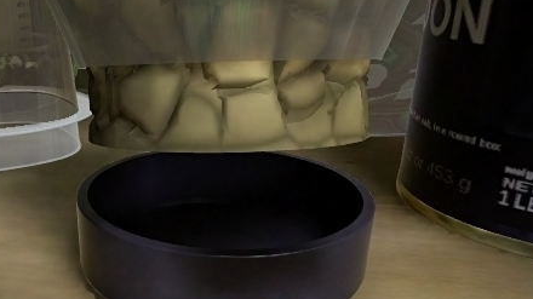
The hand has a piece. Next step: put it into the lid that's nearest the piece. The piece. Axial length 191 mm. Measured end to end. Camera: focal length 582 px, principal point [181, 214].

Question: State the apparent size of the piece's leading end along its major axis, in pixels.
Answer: 281 px
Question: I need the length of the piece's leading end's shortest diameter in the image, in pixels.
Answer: 28 px
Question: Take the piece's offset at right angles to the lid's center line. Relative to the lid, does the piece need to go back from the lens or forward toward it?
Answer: Back from the lens, 2.7 mm.
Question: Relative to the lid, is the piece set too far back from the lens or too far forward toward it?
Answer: Too far forward toward the lens, 2.7 mm.
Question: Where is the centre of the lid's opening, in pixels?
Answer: [223, 188]
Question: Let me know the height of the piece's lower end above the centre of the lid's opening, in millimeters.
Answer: 12.8 mm
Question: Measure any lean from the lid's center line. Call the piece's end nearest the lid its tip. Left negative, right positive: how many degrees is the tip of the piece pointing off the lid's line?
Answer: 2.4°
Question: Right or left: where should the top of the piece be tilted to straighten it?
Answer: right
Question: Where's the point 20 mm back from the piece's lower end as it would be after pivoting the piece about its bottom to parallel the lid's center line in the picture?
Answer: [231, 36]
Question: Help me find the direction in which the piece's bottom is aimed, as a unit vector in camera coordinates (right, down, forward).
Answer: [0.02, 0.97, 0.23]
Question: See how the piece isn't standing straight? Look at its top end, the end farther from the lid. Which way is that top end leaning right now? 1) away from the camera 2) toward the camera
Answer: 1
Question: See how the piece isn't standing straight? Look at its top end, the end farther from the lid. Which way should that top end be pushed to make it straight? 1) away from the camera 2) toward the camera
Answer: 2
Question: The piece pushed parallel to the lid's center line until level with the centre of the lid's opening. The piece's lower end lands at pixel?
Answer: [224, 193]
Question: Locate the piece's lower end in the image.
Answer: [227, 136]
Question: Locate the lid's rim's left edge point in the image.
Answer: [89, 183]
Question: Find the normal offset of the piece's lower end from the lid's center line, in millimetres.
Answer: 2.7 mm
